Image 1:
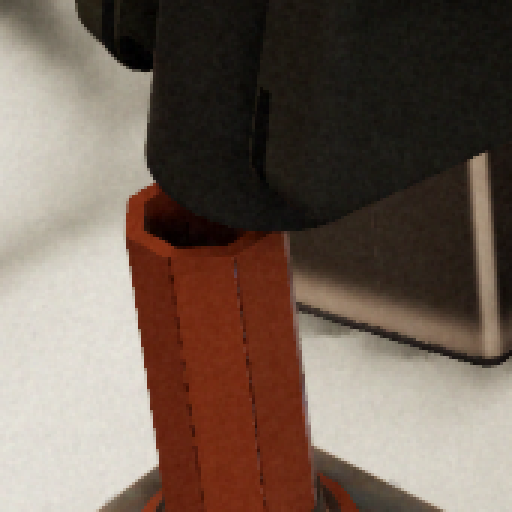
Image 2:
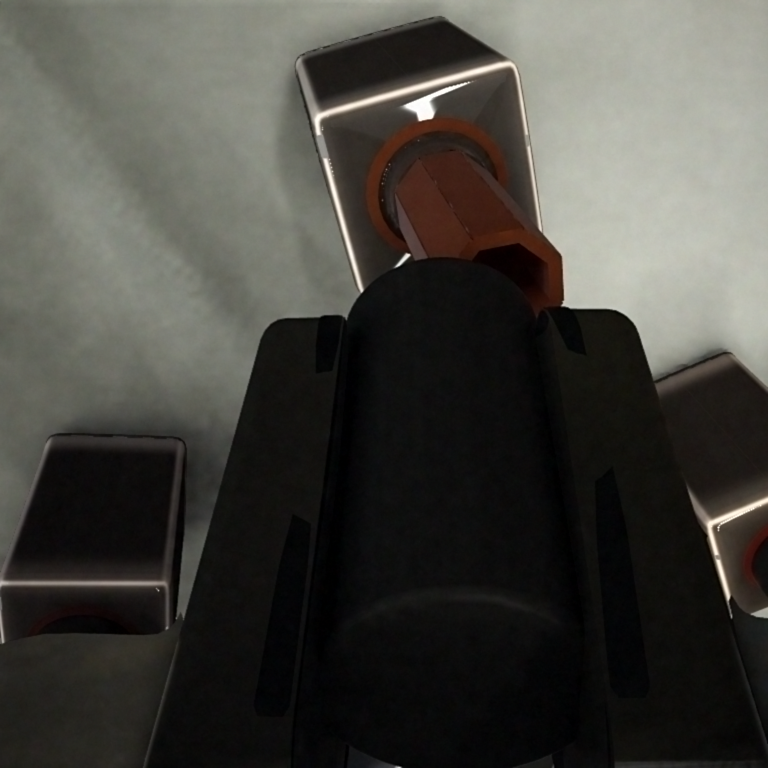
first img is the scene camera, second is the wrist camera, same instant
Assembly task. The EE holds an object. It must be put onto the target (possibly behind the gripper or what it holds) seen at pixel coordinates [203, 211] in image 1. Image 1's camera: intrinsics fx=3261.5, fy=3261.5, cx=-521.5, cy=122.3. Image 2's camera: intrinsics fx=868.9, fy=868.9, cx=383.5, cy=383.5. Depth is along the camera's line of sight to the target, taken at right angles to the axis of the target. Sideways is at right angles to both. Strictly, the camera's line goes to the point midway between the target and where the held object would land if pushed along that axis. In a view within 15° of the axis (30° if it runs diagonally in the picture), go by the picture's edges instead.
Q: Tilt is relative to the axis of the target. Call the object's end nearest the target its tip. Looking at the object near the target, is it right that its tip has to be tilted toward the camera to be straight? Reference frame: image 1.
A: Yes
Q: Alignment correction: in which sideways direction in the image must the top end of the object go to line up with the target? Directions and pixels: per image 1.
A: Left
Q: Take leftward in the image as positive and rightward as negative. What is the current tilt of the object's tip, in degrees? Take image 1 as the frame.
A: 11°
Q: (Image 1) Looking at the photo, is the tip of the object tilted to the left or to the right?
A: To the left.
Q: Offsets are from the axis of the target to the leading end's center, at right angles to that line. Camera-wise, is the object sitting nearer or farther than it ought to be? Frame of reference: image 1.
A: nearer
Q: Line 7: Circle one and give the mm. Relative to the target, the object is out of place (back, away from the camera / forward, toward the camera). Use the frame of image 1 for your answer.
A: Forward, toward the camera, 6.2 mm
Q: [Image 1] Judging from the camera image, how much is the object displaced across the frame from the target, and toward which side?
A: 4.6 mm toward the right
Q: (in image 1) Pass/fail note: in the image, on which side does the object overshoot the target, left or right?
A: Right
